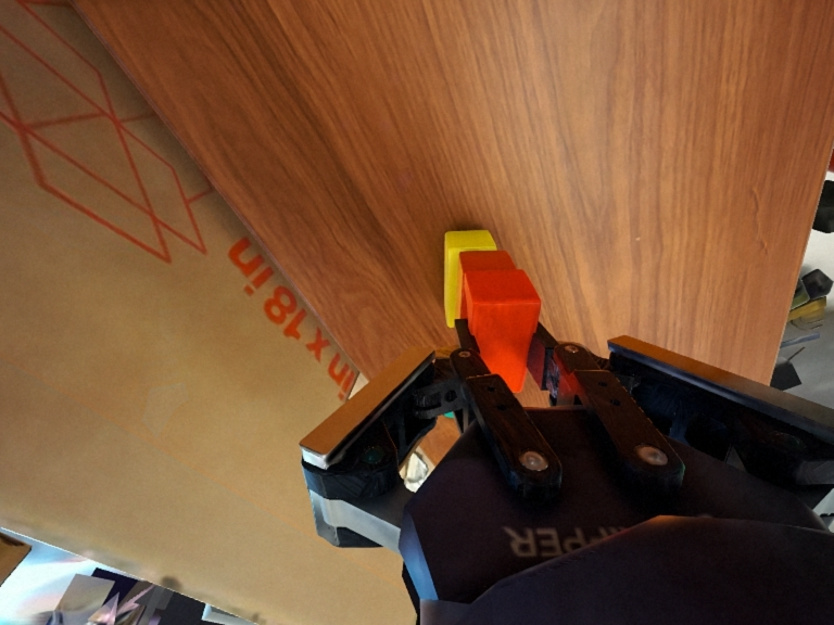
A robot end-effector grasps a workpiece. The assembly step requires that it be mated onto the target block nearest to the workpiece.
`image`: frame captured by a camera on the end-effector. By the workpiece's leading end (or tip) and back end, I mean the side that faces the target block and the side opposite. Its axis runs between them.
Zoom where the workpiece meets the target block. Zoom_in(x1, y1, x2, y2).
zoom_in(380, 170, 580, 370)
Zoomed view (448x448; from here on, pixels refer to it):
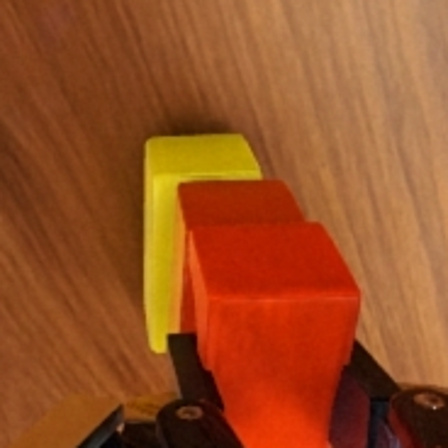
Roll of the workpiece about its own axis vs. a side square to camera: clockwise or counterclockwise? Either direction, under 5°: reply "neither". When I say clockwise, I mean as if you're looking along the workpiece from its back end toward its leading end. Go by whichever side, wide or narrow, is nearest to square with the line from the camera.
Clockwise
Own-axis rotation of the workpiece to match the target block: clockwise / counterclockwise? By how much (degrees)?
Clockwise, 1°
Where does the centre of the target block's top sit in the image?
(236, 333)
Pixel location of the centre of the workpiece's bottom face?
(244, 328)
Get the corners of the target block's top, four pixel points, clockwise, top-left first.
(184, 228), (312, 225), (279, 419), (173, 421)
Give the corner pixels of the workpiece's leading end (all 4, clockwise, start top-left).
(189, 224), (322, 218), (290, 414), (181, 418)
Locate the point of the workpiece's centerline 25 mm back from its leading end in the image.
(265, 398)
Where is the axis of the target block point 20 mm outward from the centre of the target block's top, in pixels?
(250, 384)
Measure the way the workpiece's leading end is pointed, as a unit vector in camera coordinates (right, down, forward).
[0.00, -0.59, 0.81]
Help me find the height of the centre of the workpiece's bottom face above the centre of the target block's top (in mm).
4 mm
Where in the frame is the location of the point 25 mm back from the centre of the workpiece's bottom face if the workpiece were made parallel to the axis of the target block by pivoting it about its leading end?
(264, 396)
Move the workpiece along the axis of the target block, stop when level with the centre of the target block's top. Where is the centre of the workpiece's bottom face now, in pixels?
(242, 320)
